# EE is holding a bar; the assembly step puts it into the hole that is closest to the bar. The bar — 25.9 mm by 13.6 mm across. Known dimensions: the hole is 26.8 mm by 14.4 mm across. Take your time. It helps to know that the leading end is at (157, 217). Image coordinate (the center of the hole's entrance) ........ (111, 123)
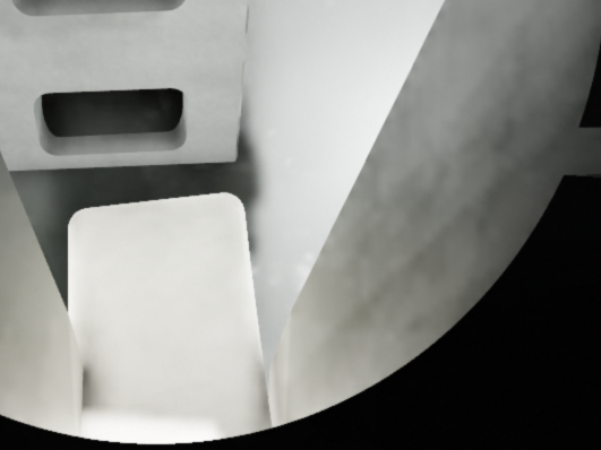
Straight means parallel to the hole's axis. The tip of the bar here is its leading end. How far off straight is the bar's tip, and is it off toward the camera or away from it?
7.9°, toward the camera
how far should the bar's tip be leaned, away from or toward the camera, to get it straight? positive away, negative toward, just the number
+7.9°
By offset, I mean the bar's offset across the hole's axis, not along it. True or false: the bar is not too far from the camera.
True
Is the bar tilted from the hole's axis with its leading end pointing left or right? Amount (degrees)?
left, 1.0 degrees
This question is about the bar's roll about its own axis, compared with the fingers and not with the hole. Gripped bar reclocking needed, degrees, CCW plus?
-6.9°
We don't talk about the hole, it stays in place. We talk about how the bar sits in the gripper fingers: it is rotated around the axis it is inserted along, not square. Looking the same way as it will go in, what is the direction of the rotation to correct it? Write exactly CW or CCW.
CW
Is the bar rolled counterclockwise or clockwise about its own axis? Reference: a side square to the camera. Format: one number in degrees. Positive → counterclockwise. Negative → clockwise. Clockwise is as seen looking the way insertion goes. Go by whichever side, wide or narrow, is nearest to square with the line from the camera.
5.3
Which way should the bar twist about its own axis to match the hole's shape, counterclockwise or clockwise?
clockwise
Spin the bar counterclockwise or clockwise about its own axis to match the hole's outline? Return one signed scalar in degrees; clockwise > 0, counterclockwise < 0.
6.6
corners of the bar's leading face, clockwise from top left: (67, 204), (237, 183), (240, 230), (85, 249)
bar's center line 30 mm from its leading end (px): (171, 406)
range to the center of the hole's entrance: 14.2 cm
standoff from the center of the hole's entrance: 28.1 mm
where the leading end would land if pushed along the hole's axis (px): (150, 94)
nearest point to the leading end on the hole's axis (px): (113, 245)
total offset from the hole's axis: 9.3 mm
